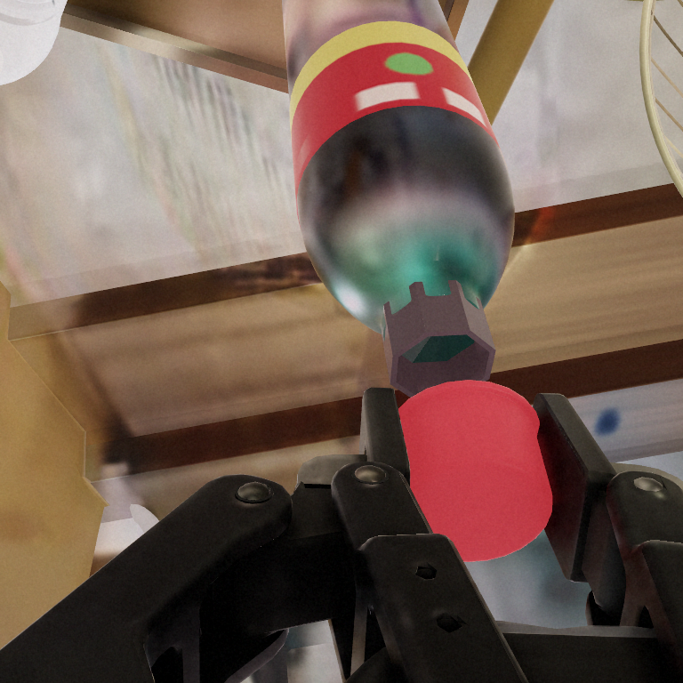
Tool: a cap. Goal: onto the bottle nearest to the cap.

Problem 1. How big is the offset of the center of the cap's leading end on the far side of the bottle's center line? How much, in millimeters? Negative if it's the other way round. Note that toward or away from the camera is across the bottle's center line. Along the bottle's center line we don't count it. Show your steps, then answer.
Leading end at [462, 438], bottle at [441, 367]
Gap along the axis ≈ 24.0 mm
Pushed straight on, it lands at [441, 356]
Its miss has a component of 11.0 px closer to the camera
Scale that way ≈ 2.84 px/mm
Offset = 11.0 / 2.84 = 3.9 mm
Answer: -3.9
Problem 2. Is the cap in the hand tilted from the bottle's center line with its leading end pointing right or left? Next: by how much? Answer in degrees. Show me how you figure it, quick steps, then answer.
Leading end at [462, 438]
20 mm back along its center line: [474, 512]
If it were straight, that would be at [482, 520]
The difference has a component of 6.3 px left
At about 5.24 px/mm, that's 6.3 / 5.24 = 1.2 mm
Its back end leans asin(1.2 / 20) = 3° that way, so its leading end points right
Answer: 3° right
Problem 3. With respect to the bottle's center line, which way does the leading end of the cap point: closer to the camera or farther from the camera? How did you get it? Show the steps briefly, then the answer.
If it were straight, the cap would be seen about 54° from end-on
It's seen about 45° from end-on
Its back end leans 54 - 45 = 9° closer to the camera, so its leading end points farther from the camera
Answer: farther
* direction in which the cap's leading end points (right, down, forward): [0.01, -0.60, 0.80]
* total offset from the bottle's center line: 3.9 mm
